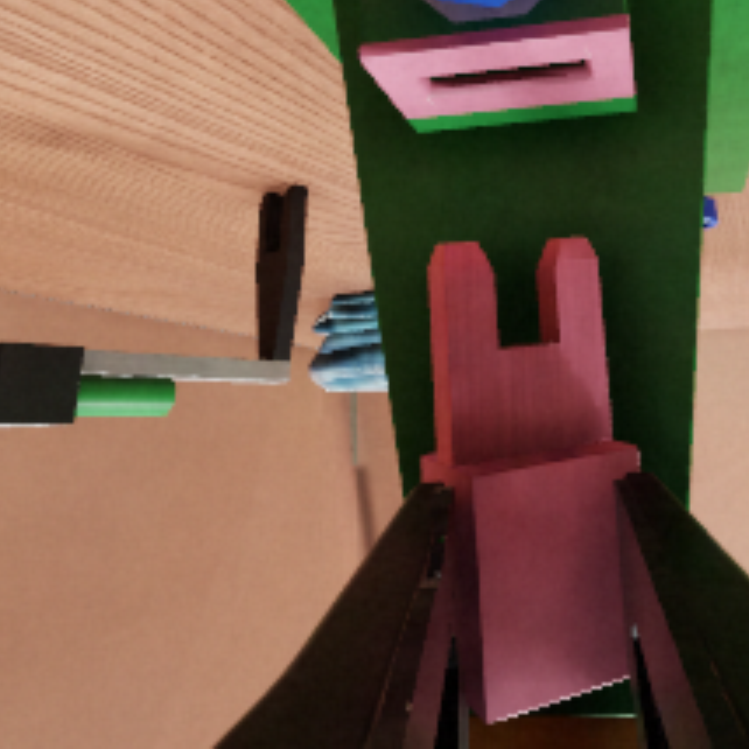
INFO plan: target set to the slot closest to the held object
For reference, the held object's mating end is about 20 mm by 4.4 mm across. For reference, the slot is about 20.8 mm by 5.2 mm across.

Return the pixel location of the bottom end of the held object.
(513, 240)
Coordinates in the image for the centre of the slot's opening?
(505, 79)
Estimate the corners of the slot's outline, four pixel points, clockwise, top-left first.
(419, 79), (586, 61), (589, 79), (430, 96)
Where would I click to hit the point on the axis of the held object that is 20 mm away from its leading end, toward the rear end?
(526, 421)
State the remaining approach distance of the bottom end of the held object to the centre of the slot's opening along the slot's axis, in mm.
21.1 mm
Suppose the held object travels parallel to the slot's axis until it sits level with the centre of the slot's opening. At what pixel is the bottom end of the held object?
(506, 73)
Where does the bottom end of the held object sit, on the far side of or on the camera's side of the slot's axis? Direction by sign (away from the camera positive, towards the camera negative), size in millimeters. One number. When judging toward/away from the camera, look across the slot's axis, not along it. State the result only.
-1.7
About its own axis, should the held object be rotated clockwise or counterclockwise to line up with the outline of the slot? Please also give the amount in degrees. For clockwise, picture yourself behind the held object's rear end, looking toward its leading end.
36 deg counterclockwise
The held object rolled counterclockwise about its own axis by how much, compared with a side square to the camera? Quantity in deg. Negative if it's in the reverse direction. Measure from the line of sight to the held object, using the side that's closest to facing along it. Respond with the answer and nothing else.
-28
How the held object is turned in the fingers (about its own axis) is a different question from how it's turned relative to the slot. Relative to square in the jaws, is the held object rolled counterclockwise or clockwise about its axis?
Clockwise
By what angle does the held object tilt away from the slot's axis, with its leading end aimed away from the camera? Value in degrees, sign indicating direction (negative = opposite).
-10
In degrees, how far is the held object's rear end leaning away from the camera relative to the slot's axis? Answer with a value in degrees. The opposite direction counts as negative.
10
